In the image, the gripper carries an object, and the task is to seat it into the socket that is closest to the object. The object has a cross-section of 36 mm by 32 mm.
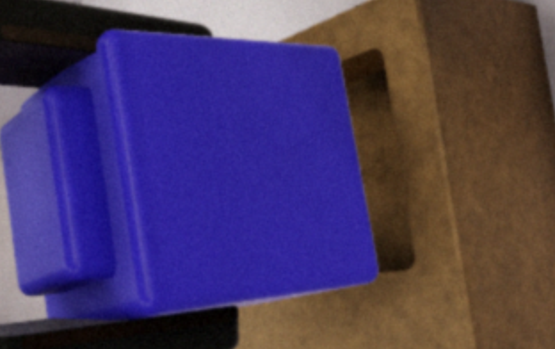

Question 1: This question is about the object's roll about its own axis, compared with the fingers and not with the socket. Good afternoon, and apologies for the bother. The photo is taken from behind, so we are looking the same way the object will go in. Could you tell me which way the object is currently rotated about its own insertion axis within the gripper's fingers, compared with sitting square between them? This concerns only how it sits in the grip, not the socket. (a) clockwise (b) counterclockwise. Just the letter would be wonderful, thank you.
b
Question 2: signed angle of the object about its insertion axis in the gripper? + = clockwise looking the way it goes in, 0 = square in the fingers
-7°
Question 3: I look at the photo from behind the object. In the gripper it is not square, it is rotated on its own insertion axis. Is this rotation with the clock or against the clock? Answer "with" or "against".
against
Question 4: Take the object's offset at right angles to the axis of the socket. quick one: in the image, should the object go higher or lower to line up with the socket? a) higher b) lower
a
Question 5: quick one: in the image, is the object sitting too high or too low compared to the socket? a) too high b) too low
b
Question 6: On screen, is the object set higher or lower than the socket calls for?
lower
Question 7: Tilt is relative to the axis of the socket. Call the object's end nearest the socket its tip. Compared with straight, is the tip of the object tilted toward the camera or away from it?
The tip is tilted 6° toward the camera.
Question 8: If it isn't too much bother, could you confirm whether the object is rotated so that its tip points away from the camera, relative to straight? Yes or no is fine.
No
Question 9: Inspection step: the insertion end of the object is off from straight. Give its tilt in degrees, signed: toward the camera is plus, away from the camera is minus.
6°
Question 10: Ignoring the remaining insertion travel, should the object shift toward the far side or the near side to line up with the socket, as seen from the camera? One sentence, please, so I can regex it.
It should shift toward the far side.
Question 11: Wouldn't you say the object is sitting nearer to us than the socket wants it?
Yes
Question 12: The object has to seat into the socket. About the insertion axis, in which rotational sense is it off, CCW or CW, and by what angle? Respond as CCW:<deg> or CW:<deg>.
CCW:3
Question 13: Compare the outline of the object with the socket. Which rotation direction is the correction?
Clockwise
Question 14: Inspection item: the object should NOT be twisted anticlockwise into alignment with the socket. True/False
True
